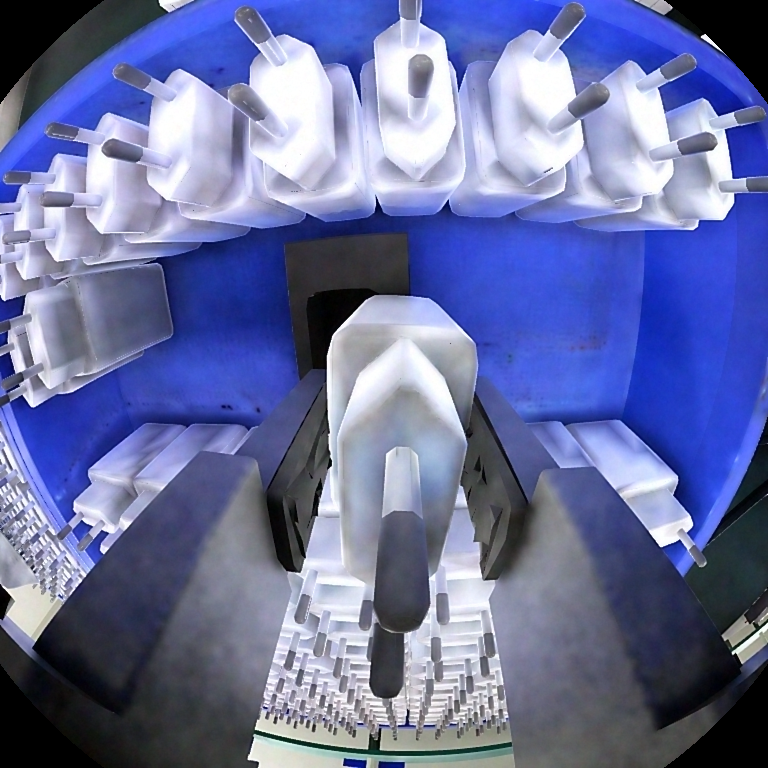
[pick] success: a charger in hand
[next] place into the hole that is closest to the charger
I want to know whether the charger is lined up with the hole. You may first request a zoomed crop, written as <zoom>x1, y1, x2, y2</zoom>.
<zoom>120, 170, 590, 640</zoom>
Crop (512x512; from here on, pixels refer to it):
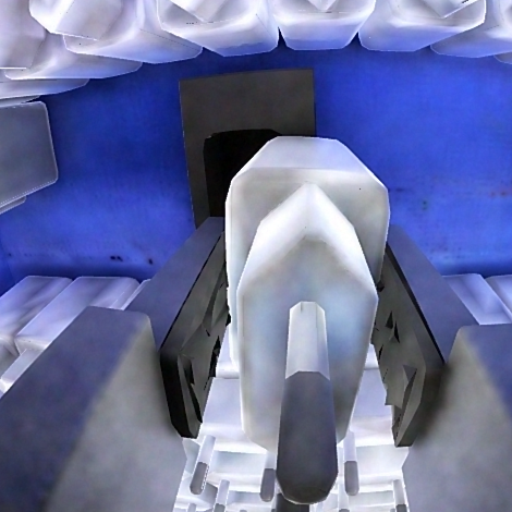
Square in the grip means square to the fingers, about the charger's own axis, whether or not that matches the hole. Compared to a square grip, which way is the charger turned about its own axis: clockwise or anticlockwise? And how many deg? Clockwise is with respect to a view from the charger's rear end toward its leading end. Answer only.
1° clockwise
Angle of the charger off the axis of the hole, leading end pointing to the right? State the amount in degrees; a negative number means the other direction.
-1
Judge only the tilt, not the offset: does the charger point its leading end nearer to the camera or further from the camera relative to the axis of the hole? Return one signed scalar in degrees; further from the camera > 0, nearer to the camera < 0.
+1
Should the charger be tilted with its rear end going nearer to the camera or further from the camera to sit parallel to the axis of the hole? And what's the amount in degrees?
1° further
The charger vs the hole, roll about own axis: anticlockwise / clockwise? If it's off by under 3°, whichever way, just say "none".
Clockwise
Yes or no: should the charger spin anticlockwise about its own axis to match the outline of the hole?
Yes
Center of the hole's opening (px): [247, 196]
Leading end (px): [303, 202]
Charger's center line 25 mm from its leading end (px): [303, 231]
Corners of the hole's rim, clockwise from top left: [201, 133], [284, 127], [291, 255], [215, 256]
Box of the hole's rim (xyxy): [201, 127, 291, 256]
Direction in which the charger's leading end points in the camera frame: [0.04, -0.35, 0.94]
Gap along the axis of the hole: 1 mm
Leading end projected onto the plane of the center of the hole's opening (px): [303, 202]
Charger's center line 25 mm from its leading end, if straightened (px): [301, 233]
